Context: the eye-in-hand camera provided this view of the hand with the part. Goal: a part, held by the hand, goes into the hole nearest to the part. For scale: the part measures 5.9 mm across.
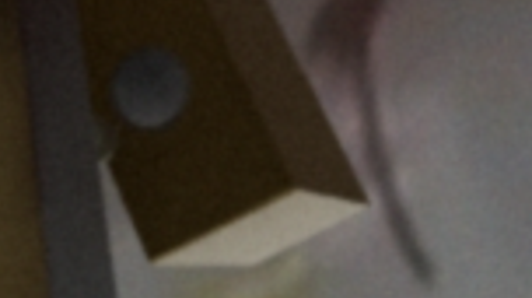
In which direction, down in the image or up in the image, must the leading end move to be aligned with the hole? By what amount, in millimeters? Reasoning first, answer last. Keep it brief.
Leading end at (95, 142), hole at (150, 89)
Gap along the axis ≈ 12.6 mm
Pushed straight in, it lands at (130, 149)
Its miss has a component of 63.9 px down in the image
Scale that way ≈ 7.98 px/mm
Offset = 63.9 / 7.98 = 8.0 mm
Answer: 8.0 mm up
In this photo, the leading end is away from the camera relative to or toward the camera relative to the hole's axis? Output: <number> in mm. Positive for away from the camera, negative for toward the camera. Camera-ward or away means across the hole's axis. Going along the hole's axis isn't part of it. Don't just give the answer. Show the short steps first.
Leading end at (95, 142), hole at (150, 89)
Gap along the axis ≈ 12.6 mm
Pushed straight in, it lands at (130, 149)
Its miss has a component of 3.1 px away from the camera
Scale that way ≈ 7.45 px/mm
Offset = 3.1 / 7.45 = 0.4 mm
Answer: 0.4
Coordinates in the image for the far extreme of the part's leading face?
(73, 136)
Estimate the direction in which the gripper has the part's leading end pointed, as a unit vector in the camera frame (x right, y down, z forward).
[0.34, 0.53, 0.77]
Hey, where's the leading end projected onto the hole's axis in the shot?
(117, 77)
